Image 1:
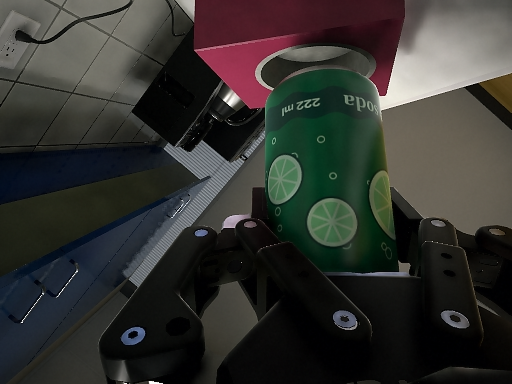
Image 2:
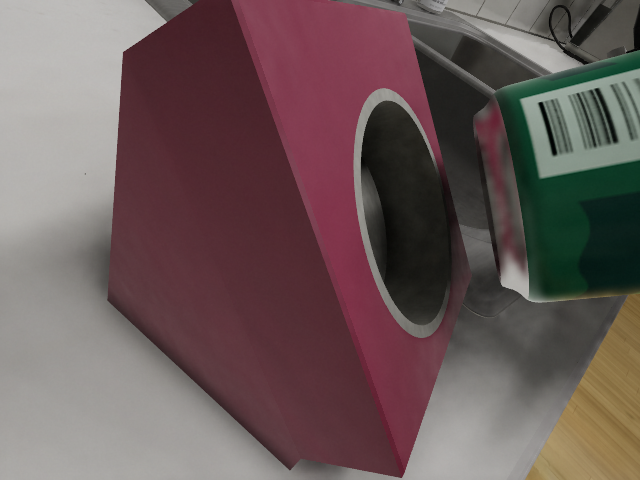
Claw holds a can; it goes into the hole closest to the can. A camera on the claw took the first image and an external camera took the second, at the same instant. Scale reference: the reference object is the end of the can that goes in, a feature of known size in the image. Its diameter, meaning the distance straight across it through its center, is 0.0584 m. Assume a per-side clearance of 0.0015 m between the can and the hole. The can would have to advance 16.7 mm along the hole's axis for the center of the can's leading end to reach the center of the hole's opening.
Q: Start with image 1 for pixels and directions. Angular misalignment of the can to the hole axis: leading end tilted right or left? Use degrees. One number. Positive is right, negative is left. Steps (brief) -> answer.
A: Leading end at (319, 93)
50 mm back along its center line: (324, 182)
If it were straight, that would be at (320, 186)
The difference has a component of 3.9 px right
At about 2.02 px/mm, that's 3.9 / 2.02 = 1.9 mm
Its tail end leans asin(1.9 / 50) = 2° that way, so its leading end points left
So: -2
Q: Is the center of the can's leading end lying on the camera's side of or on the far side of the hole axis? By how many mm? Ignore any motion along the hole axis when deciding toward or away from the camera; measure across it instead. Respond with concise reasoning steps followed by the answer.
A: Image 1: leading end at (319, 93), hole at (313, 73)
Image 2: leading end at (486, 201), hole at (413, 212)
Let g be the gap along the axis, d the offset away from image 1's camera, and s the offset to the right in image 1
s ≈ 3.0 mm
In image 1 it looks 10.0 mm out along the axis: 0.91 g + 0.41 d = 10.0
In image 2 it looks 20.1 mm out along the axis: 0.94 g - 0.33 d + 0.06 s = 20.1
Solving: g = 16.7 mm, d = -12.7 mm
So: 12.7 mm to the camera's side
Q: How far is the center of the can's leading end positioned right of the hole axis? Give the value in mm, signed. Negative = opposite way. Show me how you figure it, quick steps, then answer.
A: Leading end at (319, 93), hole at (313, 73)
Gap along the axis ≈ 16.7 mm
Pushed straight in, it lands at (319, 63)
Its miss has a component of 5.6 px right
Scale that way ≈ 1.83 px/mm
Offset = 5.6 / 1.83 = 3.1 mm
So: +3.1
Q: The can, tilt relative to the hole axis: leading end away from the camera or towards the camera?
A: Away
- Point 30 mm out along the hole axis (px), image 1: (314, 124)
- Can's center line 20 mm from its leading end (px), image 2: (566, 187)
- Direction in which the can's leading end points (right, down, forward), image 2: [-0.92, 0.16, 0.36]
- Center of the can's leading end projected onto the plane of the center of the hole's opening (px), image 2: (428, 211)
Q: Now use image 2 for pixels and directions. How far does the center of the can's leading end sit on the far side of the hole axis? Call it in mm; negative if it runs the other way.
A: +13.1
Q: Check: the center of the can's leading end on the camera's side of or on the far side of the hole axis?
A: Far side
